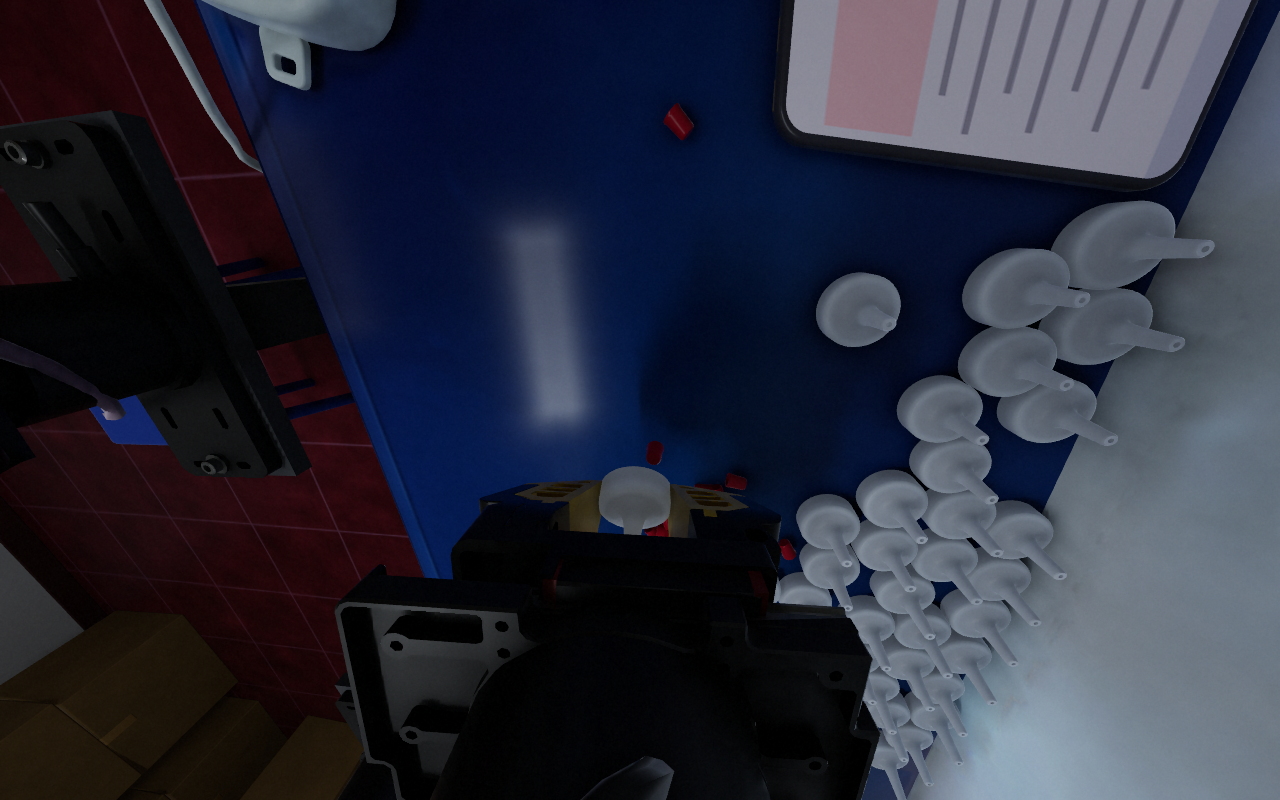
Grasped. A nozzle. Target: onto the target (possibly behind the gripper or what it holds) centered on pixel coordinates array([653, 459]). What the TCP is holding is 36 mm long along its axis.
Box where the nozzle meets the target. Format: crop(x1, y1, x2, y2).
crop(590, 440, 720, 570)
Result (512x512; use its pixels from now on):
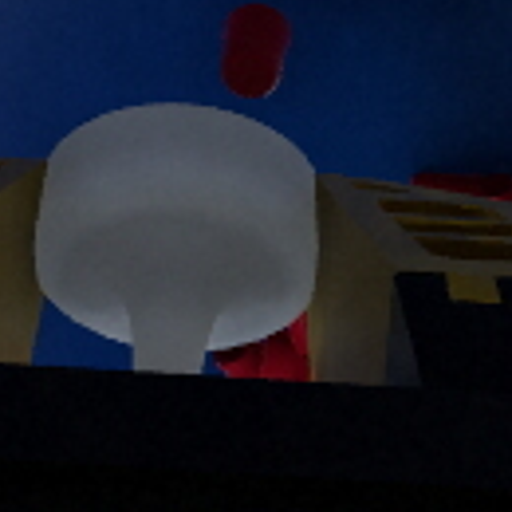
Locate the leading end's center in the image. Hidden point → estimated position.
(181, 193)
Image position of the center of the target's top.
(249, 77)
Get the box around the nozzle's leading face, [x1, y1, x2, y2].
[42, 103, 321, 272]
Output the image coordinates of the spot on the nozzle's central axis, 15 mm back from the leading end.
(172, 308)
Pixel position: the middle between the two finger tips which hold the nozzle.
(179, 218)
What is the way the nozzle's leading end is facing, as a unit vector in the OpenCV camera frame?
[0.06, -0.65, 0.76]
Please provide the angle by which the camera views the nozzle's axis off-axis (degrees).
54°
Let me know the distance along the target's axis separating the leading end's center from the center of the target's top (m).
0.0115 m
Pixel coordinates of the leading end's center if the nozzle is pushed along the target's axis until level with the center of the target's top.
(194, 135)
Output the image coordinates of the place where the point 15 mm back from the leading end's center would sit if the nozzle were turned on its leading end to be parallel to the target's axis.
(161, 280)
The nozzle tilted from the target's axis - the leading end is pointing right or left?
left
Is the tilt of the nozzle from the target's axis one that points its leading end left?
yes
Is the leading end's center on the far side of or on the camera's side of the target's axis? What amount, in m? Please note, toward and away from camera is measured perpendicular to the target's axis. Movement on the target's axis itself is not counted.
far side, 0.0098 m
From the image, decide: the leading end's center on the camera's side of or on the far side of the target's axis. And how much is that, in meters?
far side, 0.0098 m
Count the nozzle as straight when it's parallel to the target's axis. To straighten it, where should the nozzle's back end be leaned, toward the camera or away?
It should be leaned toward the camera.
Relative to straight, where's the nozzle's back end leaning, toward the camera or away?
It's leaning away from the camera.
